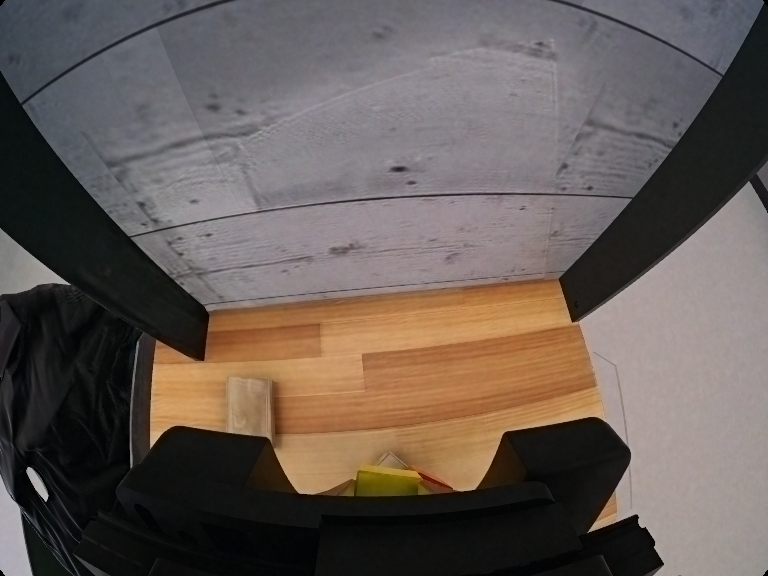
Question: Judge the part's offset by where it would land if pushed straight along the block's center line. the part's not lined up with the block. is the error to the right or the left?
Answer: to the left

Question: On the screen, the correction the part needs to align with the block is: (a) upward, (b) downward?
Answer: (b) downward

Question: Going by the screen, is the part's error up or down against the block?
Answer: The error is up on the screen.
